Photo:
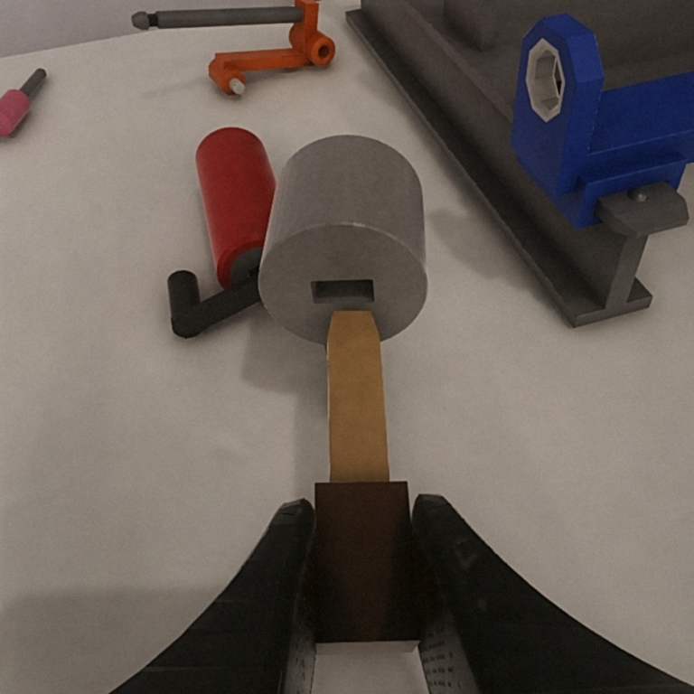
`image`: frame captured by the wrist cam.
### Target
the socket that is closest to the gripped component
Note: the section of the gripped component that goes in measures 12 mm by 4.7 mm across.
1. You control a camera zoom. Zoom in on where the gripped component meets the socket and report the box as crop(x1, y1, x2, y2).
crop(220, 240, 470, 490)
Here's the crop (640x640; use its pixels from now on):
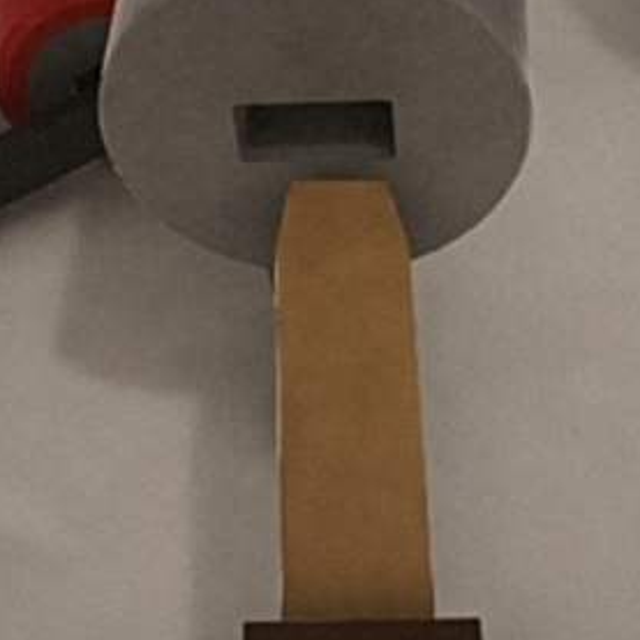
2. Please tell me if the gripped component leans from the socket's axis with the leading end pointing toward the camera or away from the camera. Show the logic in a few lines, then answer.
If it were straight, the gripped component would be seen about 45° from end-on
It's seen about 53° from end-on
Its back end leans 53 - 45 = 8° away from the camera, so its leading end points toward the camera
=> toward
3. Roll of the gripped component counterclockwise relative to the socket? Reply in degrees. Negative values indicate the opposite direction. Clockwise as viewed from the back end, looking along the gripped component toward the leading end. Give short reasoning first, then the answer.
Across its leading end, its midline runs from (287, 184) to (389, 184)
Matched to the socket, that would run from (288, 188) to (389, 181)
So it's rolled about 6° clockwise
=> -6
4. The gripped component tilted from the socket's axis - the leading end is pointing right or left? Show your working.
Leading end at (338, 184)
30 mm back along its center line: (350, 471)
If it were straight, that would be at (324, 446)
The difference has a component of 28.1 px right
At about 12.11 px/mm, that's 28.1 / 12.11 = 2.3 mm
Its back end leans asin(2.3 / 30) = 4° that way, so its leading end points left
=> left
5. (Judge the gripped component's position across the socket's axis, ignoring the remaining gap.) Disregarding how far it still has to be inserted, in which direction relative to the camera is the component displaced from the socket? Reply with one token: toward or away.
away
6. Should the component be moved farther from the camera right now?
No
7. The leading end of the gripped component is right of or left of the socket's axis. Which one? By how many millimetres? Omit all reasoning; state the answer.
right, 2.5 mm
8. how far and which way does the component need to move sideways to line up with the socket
2.5 mm left
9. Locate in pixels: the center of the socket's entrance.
(314, 132)
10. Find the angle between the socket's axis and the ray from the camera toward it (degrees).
43°
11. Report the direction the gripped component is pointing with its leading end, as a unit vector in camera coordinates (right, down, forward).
[-0.03, -0.83, 0.56]
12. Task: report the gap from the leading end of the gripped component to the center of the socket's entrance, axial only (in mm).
2.2 mm
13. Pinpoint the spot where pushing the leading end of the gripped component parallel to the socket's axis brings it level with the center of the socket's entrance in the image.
(339, 168)
